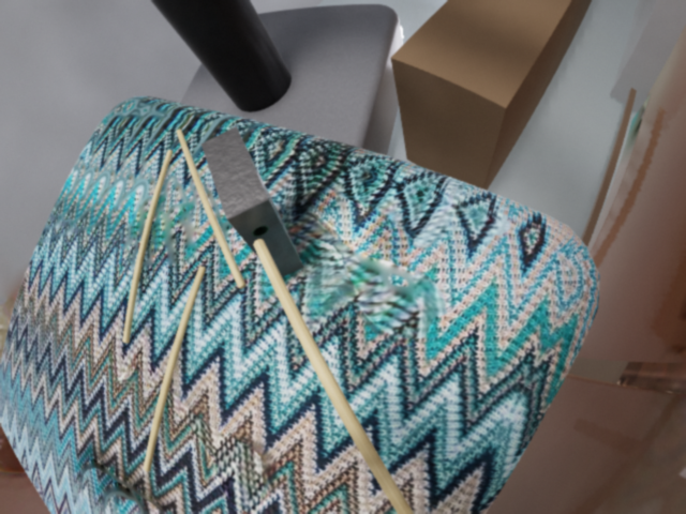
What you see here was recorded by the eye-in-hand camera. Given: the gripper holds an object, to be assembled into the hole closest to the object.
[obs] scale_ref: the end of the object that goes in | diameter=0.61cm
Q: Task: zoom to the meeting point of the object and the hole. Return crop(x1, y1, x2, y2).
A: crop(200, 200, 310, 310)
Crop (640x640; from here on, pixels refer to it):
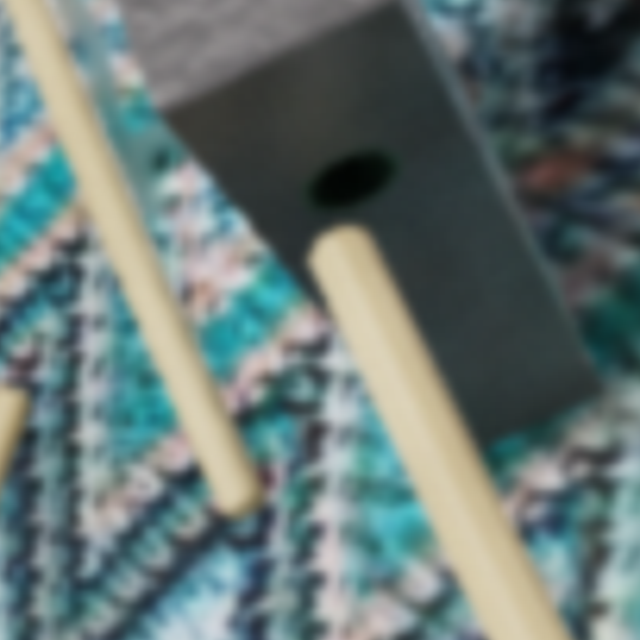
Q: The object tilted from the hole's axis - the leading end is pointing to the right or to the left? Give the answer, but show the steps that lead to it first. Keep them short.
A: Leading end at (335, 239)
30 mm back along its center line: (475, 531)
If it were straight, that would be at (462, 534)
The difference has a component of 13.6 px to the right
At about 11.97 px/mm, that's 13.6 / 11.97 = 1.1 mm
Its rear end leans asin(1.1 / 30) = 2° that way, so its leading end points to the left
Answer: left
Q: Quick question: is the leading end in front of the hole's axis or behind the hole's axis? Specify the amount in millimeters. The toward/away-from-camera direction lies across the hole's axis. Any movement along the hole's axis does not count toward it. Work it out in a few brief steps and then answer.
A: Leading end at (335, 239), hole at (352, 180)
Gap along the axis ≈ 6.1 mm
Pushed straight in, it lands at (313, 184)
Its miss has a component of 11.8 px toward the viewer
Scale that way ≈ 5.45 px/mm
Offset = 11.8 / 5.45 = 2.2 mm
Answer: 2.2 mm in front
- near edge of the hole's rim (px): (343, 159)
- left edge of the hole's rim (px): (309, 199)
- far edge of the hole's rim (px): (360, 201)
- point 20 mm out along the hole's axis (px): (431, 365)
